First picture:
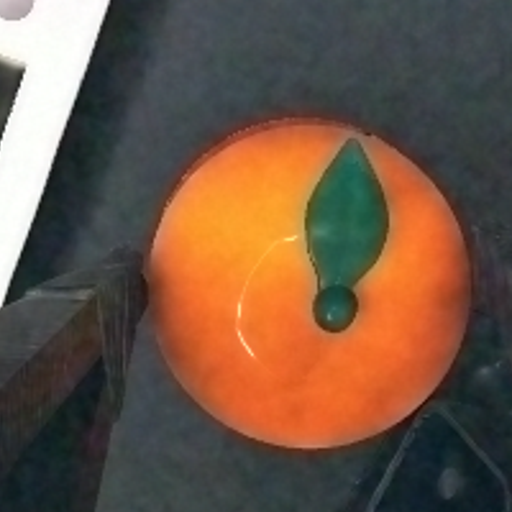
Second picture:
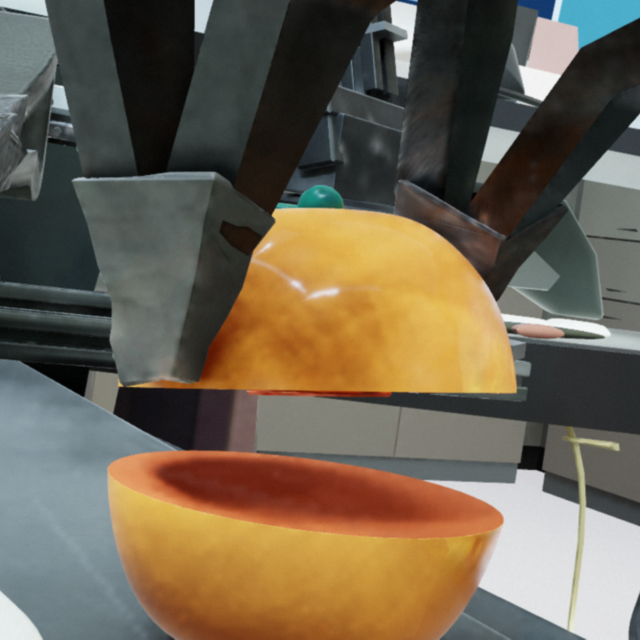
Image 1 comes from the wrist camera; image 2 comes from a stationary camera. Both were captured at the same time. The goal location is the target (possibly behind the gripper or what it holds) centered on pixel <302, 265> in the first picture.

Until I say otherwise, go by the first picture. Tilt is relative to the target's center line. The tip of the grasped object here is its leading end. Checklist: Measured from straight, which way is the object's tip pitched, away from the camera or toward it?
The tip is pitched 8° away from the camera.
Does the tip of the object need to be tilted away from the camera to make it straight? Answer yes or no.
no
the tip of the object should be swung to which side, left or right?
right
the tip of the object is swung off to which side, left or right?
left
